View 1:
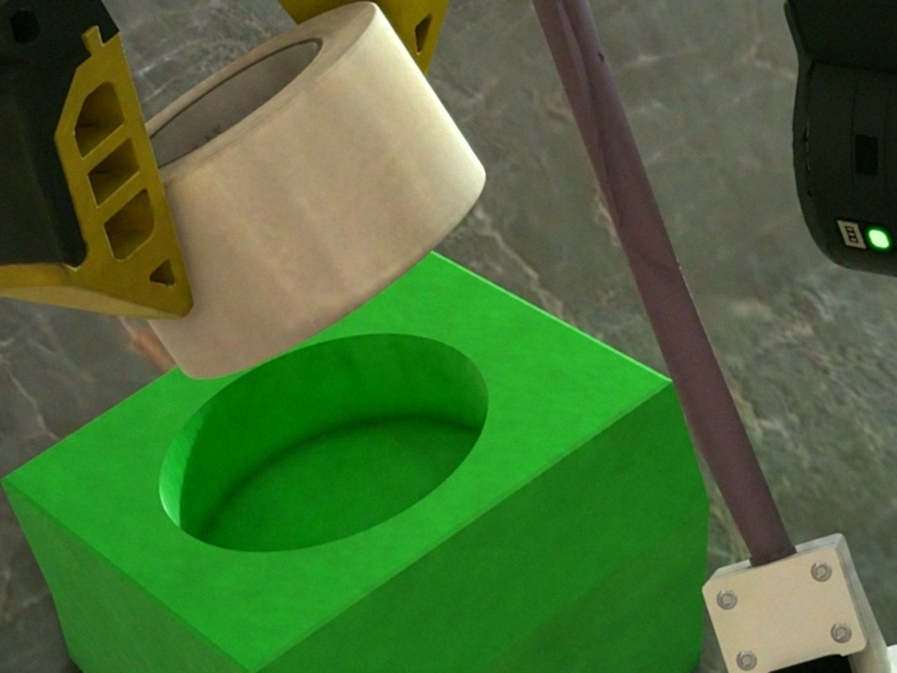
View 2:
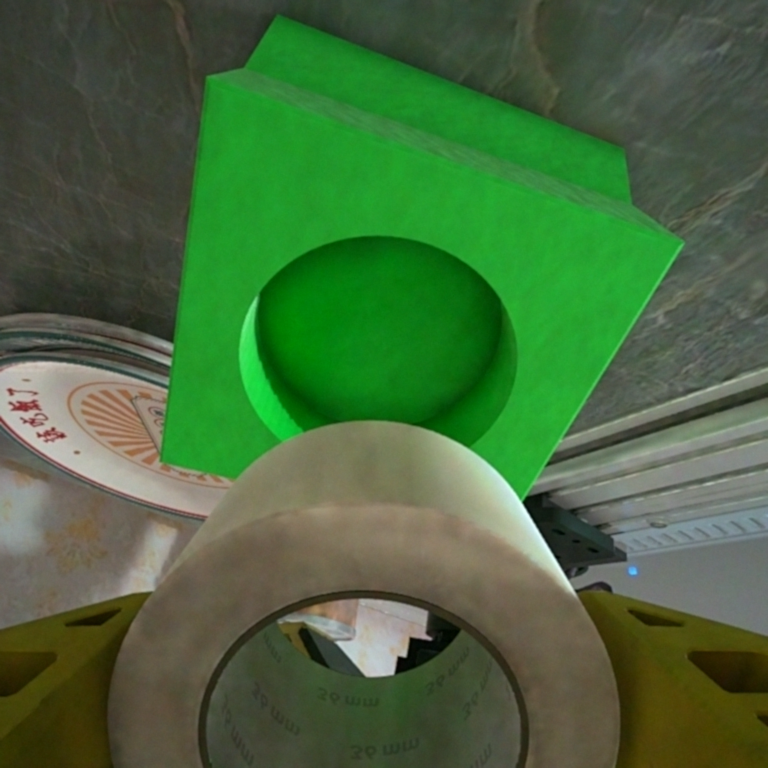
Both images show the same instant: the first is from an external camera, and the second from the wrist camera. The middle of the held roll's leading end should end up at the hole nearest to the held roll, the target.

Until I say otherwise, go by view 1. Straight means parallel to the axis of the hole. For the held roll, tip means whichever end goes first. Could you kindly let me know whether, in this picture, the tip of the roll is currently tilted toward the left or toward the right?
The tip is tilted toward the right.
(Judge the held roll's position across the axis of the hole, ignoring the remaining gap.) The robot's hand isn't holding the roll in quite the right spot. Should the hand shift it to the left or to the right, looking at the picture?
It should shift it to the left.
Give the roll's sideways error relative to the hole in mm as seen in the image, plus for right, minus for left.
+13 mm
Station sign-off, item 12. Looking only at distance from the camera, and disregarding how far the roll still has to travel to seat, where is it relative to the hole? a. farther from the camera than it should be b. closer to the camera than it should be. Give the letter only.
b
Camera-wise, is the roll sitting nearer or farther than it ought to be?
nearer
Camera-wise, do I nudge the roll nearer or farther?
farther
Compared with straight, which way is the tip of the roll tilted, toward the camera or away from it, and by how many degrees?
Toward the camera, 17°
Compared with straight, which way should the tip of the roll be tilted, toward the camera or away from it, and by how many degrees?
Away from the camera, 17°
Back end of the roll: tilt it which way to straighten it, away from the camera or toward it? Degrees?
Toward the camera, 17°
